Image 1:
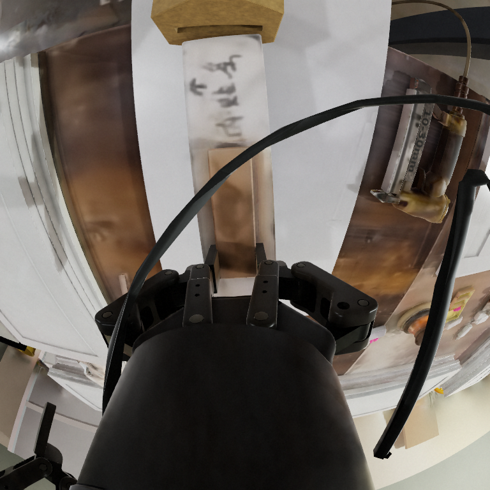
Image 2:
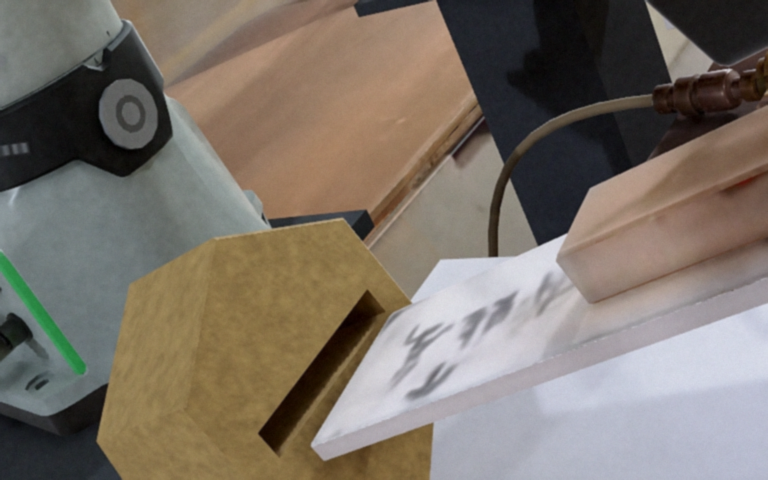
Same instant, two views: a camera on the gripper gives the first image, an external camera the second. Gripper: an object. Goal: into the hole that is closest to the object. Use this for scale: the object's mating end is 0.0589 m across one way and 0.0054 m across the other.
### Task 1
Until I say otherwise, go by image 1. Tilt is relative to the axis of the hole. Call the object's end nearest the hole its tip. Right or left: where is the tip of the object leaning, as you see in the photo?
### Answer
left
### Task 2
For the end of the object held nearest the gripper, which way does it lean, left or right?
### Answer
right
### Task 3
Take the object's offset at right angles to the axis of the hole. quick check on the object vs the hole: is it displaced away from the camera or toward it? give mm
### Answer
away from the camera, 8 mm
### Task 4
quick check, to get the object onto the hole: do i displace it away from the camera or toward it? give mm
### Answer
toward the camera, 8 mm
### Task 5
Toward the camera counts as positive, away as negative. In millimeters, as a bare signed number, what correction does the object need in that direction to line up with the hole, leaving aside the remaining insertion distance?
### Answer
8
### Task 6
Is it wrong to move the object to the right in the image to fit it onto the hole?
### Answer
Yes
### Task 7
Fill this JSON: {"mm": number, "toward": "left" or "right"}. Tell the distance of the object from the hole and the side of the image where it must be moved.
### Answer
{"mm": 2, "toward": "left"}
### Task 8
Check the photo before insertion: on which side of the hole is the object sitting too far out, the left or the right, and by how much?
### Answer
The right, 2 mm
